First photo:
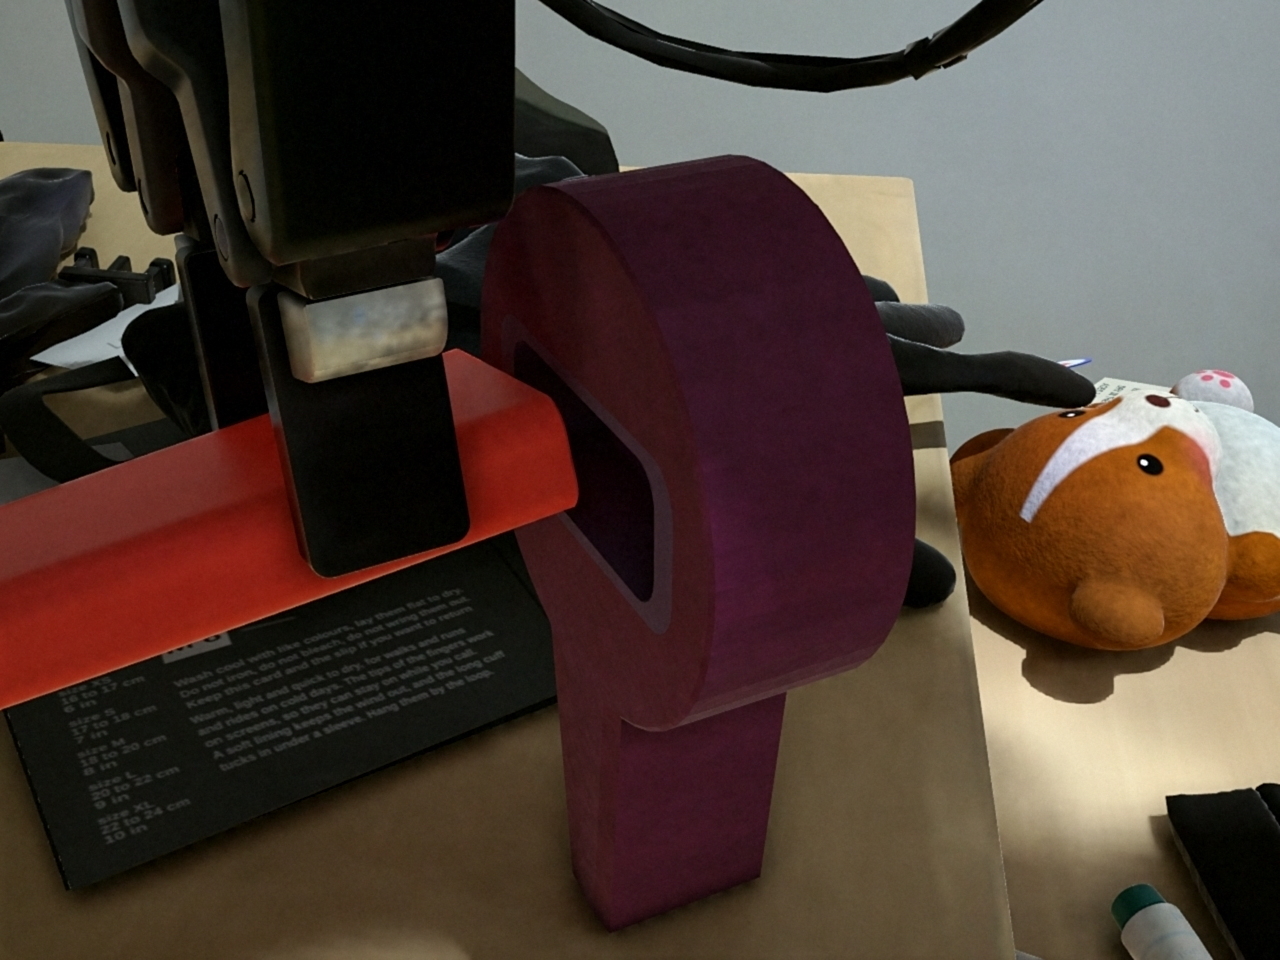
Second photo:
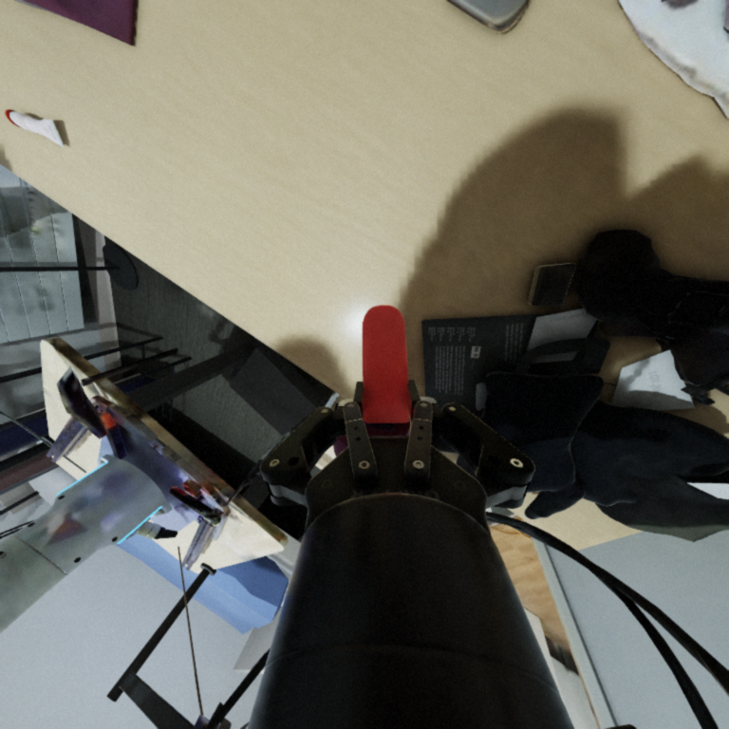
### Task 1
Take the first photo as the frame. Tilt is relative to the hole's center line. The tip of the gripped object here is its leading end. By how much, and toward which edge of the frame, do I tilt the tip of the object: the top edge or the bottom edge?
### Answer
6° toward the bottom edge
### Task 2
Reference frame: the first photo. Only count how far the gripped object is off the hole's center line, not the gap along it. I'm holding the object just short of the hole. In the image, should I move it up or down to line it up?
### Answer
down
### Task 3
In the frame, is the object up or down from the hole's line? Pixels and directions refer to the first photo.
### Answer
It's up from the line in the frame.
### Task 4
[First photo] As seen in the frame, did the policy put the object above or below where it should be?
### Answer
Above
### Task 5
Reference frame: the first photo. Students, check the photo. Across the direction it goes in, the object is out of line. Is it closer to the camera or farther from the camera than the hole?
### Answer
Farther
